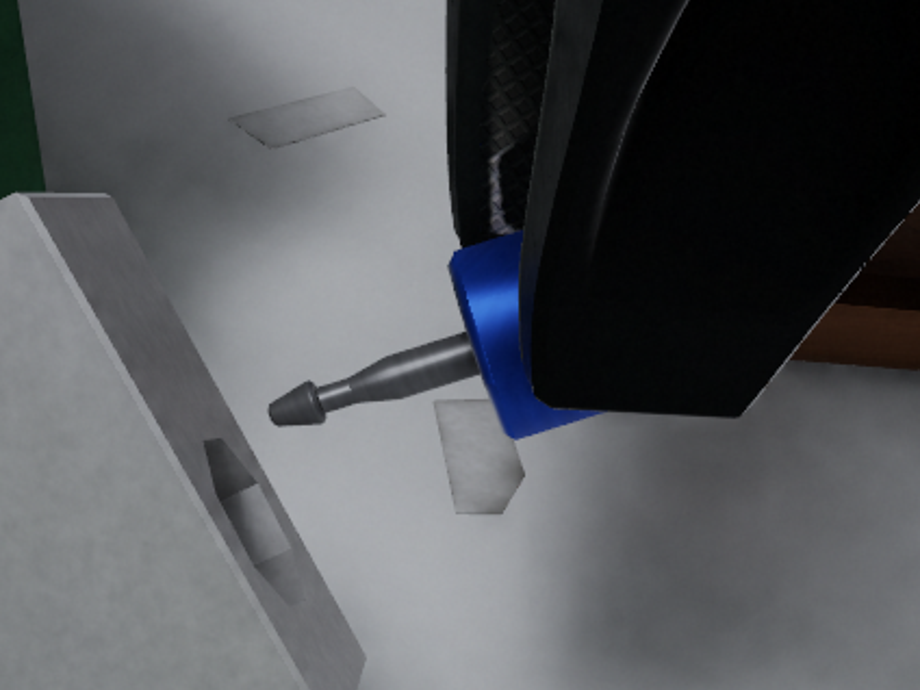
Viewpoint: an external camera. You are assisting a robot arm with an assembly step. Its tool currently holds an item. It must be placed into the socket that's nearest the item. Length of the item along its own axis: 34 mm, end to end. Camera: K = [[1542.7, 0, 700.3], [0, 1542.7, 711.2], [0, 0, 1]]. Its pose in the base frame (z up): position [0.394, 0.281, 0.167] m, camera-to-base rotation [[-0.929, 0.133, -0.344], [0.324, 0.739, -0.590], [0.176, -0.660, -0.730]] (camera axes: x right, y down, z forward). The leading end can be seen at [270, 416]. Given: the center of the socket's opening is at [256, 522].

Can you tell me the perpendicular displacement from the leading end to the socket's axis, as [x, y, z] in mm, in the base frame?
[-1.9, 7.3, -3.7]

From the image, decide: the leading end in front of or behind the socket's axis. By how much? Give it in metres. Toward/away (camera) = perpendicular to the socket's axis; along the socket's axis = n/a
behind, 0.003 m

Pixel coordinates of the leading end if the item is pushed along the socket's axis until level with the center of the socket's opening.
[220, 440]

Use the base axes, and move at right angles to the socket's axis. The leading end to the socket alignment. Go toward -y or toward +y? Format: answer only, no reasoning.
+y

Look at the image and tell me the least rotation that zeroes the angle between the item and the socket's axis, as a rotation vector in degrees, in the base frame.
[2, 6, 4]

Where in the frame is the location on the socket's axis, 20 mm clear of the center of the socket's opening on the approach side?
[457, 428]

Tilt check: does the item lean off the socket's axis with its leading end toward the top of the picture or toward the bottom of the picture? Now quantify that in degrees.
up, 8 deg

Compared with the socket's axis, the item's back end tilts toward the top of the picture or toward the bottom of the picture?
down

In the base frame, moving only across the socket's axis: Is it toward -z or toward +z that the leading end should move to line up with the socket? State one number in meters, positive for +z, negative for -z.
-0.004

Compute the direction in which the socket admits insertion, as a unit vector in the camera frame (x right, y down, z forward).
[-0.91, 0.42, 0.03]

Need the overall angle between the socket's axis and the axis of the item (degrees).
8 deg
